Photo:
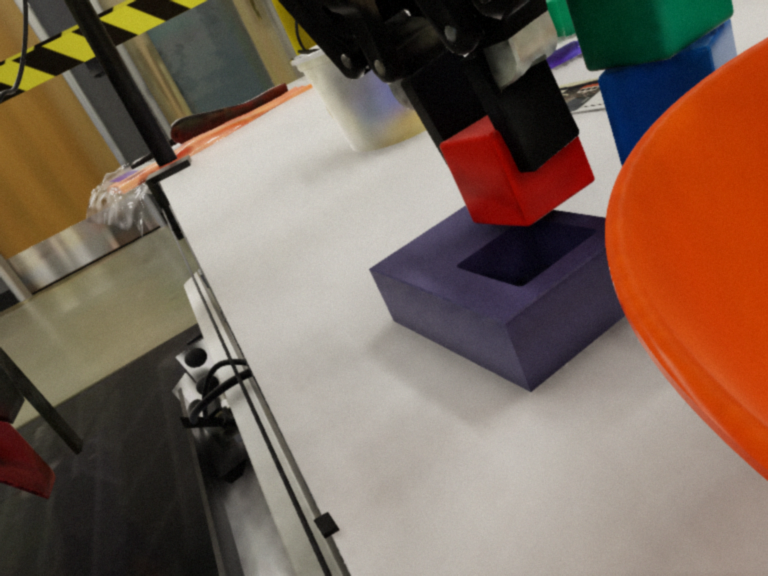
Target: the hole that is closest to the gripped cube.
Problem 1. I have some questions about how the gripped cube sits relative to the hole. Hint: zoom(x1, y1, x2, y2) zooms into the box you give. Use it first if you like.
zoom(400, 50, 720, 370)
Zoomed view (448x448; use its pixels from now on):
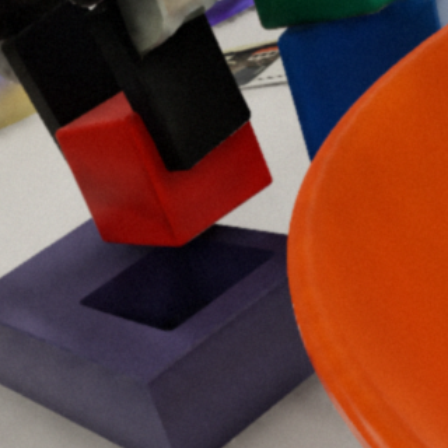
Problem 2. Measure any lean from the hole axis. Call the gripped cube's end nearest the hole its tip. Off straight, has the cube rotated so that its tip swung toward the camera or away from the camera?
Toward the camera
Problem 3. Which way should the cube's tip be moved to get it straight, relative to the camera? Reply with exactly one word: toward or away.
away
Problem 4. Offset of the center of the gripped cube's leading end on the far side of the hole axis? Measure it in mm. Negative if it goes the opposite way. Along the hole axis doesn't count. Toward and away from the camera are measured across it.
+20.6
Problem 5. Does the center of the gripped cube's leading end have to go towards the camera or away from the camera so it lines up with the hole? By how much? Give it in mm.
Towards, 20.6 mm
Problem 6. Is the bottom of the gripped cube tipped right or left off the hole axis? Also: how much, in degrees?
Right, 4°
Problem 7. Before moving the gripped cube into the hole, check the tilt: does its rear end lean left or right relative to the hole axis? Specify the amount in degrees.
Left, 4°
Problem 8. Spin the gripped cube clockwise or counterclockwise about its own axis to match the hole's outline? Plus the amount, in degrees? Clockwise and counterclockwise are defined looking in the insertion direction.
Counterclockwise, 1°
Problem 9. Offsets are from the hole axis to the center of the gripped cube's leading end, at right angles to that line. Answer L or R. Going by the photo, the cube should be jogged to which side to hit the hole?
L
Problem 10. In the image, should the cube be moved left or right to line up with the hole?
Left
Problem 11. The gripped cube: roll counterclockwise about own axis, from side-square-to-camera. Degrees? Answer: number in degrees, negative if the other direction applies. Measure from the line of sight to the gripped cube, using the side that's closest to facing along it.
+34
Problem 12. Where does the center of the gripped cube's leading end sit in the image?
[185, 214]
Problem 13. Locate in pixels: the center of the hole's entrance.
[173, 278]
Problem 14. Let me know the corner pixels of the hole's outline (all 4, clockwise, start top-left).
[75, 303], [176, 234], [279, 252], [169, 333]
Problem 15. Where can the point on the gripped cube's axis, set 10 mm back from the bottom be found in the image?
[169, 176]
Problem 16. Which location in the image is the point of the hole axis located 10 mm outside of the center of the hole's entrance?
[158, 238]
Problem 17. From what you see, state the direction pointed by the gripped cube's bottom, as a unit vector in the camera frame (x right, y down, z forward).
[0.44, 0.84, 0.33]
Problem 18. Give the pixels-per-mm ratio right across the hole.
4.8
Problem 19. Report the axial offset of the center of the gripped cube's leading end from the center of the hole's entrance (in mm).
4.3 mm
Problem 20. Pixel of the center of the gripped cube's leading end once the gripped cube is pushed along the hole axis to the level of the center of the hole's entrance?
[190, 231]
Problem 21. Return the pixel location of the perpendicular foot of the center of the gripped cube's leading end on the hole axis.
[167, 261]
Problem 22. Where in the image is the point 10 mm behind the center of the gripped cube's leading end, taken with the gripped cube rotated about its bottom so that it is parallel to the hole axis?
[172, 176]
